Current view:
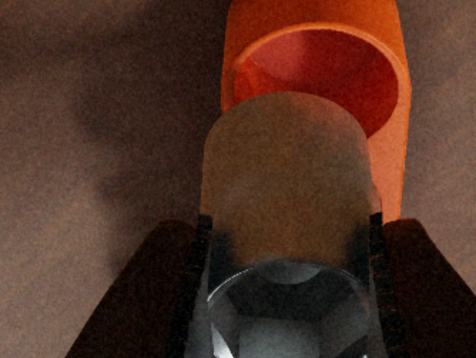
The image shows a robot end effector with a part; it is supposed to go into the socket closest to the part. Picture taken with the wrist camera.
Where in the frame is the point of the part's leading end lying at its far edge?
(288, 211)

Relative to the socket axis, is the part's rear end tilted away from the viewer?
No

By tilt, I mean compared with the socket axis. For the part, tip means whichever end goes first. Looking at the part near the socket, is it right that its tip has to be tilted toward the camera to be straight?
Yes

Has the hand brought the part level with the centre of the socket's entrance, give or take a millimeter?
No

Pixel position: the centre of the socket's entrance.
(315, 93)

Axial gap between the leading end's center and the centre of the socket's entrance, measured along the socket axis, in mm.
4.9 mm

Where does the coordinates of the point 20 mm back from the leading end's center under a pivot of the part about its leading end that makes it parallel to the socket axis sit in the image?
(288, 327)

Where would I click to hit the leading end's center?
(286, 151)

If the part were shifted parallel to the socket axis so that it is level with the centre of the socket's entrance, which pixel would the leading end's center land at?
(285, 116)

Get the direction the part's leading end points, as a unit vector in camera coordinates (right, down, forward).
[0.00, -0.54, 0.84]

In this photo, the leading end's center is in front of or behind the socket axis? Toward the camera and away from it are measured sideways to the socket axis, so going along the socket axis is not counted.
Behind

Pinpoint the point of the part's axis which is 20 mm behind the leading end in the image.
(291, 319)
